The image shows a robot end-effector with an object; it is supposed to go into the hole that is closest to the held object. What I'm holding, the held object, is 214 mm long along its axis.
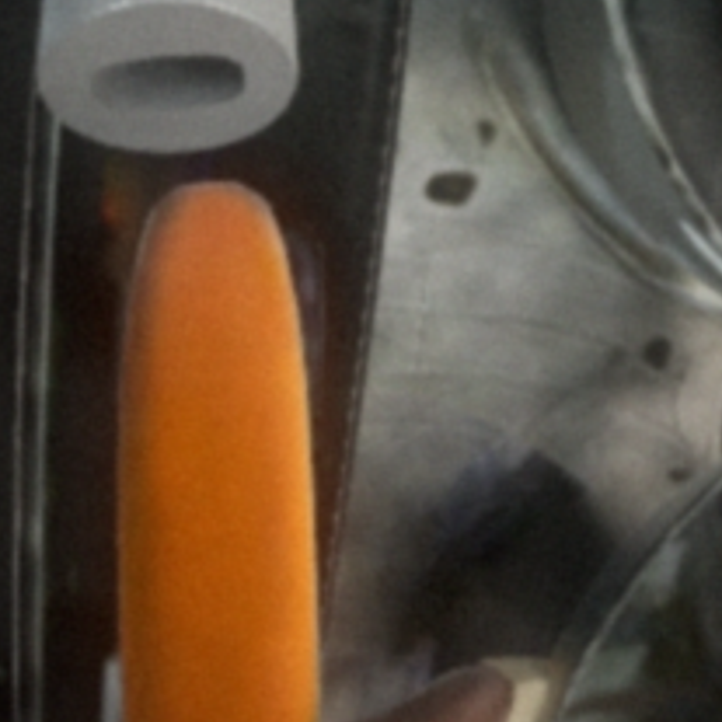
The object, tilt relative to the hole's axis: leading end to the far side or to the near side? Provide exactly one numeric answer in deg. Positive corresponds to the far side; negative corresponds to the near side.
16
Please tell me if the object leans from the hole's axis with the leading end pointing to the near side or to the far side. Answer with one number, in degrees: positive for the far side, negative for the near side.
16
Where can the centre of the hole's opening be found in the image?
(167, 83)
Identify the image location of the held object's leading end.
(210, 199)
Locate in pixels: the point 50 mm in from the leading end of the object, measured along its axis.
(221, 590)
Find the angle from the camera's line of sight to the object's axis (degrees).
40 degrees
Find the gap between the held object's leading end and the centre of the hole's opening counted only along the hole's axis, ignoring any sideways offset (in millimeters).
17 mm
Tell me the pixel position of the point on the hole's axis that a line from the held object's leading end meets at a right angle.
(167, 198)
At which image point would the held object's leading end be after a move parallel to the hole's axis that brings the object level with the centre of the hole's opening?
(208, 84)
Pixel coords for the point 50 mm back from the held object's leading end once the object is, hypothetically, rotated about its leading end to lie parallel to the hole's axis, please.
(216, 638)
